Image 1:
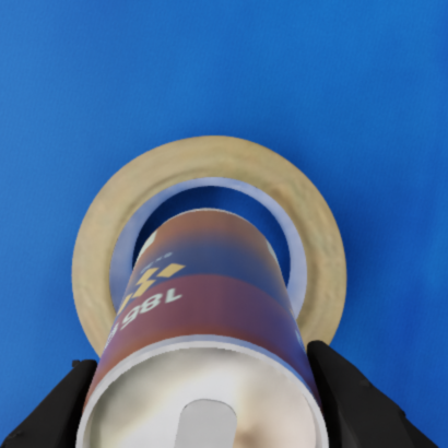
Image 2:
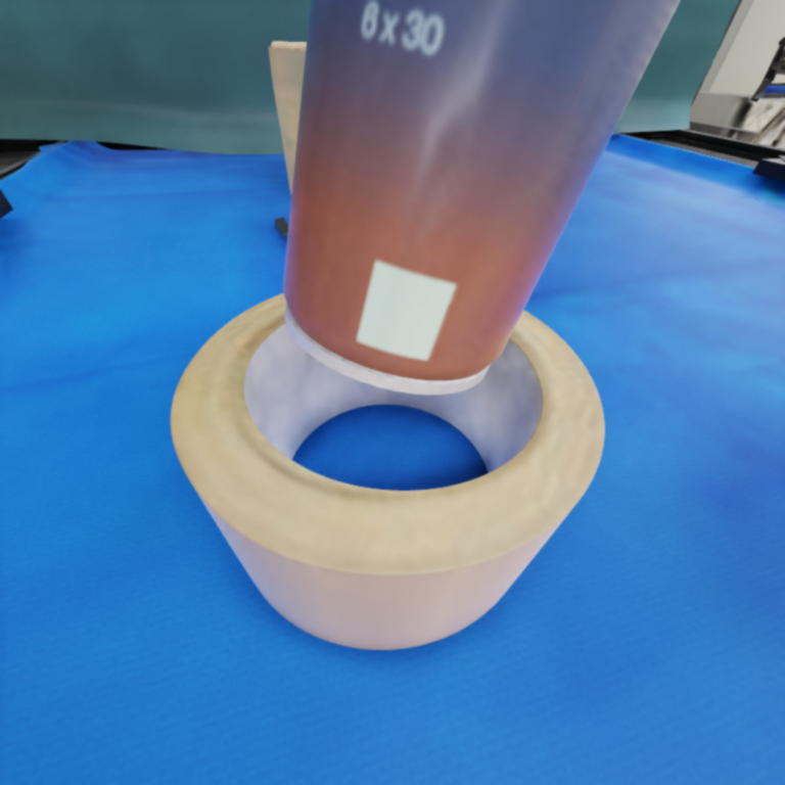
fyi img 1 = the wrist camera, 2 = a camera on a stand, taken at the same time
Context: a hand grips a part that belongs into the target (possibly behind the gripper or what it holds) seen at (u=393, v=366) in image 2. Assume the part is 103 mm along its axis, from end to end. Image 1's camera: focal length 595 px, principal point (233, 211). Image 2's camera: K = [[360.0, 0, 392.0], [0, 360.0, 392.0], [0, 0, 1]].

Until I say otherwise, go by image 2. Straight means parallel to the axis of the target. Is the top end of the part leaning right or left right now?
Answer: Right
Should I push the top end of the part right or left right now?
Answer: Left
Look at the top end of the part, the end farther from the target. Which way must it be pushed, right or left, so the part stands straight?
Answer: Left
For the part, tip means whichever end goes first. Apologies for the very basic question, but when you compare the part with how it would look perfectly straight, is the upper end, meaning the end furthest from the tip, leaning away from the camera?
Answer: Yes
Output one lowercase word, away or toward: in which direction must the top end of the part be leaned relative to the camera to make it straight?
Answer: toward
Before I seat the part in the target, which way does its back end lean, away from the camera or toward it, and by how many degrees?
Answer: Away from the camera, by 9 degrees.
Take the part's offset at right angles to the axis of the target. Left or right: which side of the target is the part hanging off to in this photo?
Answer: left
